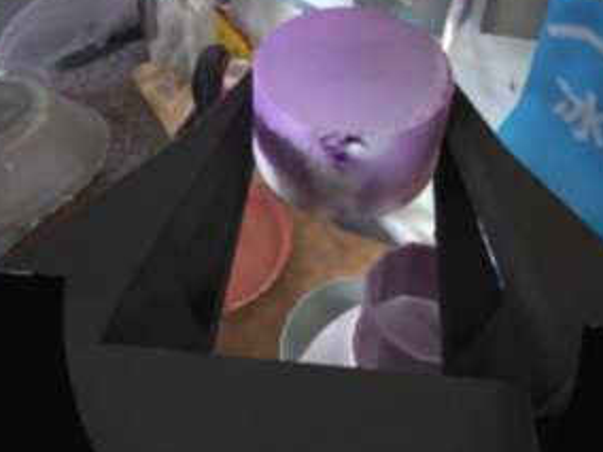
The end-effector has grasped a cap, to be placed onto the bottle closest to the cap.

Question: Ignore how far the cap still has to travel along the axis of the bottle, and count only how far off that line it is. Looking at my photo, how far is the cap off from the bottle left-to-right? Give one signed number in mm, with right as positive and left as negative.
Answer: -31 mm

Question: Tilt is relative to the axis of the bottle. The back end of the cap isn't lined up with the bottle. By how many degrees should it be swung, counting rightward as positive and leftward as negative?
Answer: -2°

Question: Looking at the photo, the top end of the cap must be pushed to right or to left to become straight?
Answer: left

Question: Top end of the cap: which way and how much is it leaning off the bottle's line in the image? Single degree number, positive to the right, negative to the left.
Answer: 2°

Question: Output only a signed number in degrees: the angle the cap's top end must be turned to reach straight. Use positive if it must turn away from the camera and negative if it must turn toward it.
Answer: 15
